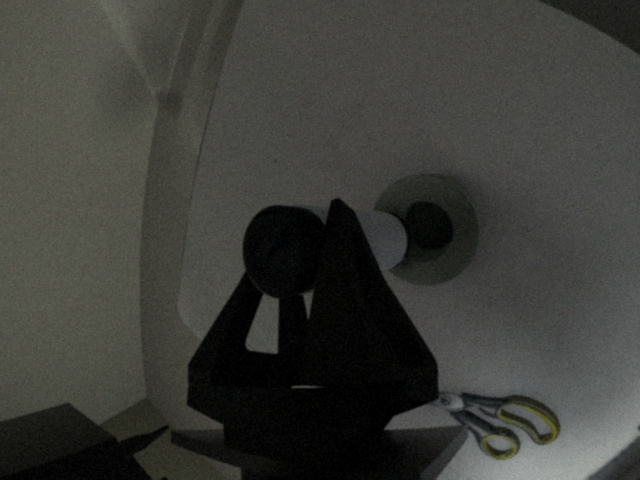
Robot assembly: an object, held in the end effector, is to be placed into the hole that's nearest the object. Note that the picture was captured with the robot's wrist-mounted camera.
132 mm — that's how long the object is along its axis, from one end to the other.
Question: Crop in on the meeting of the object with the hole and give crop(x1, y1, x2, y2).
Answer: crop(220, 130, 500, 410)
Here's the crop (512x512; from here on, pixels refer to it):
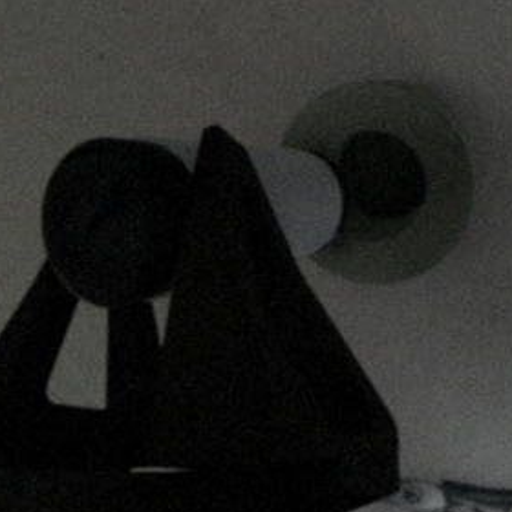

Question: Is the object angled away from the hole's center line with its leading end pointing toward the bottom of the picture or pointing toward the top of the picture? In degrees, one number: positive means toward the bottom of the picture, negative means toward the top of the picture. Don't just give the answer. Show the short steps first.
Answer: Leading end at (300, 202)
50 mm back along its center line: (247, 210)
If it were straight, that would be at (251, 236)
The difference has a component of 24.9 px toward the top of the picture
At about 2.92 px/mm, that's 24.9 / 2.92 = 8.5 mm
Its tail end leans asin(8.5 / 50) = 10° that way, so its leading end points toward the bottom of the picture
So: 10

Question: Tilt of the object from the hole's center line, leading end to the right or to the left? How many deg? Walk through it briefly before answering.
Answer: Leading end at (300, 202)
50 mm back along its center line: (247, 210)
If it were straight, that would be at (251, 236)
The difference has a component of 5.3 px to the left
At about 2.81 px/mm, that's 5.3 / 2.81 = 1.9 mm
Its tail end leans asin(1.9 / 50) = 2° that way, so its leading end points to the right
So: Right, 2°

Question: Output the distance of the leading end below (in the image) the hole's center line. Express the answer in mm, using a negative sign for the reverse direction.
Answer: 9.1
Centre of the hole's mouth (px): (370, 186)
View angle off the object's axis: 20°
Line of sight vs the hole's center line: 16°
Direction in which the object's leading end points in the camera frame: [0.53, -0.04, 0.85]

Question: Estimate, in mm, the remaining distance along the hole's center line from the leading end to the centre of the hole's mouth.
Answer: Can't tell exactly from this far: probably 0 to 10 mm. A closer look would help.
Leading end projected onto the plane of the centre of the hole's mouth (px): (303, 200)
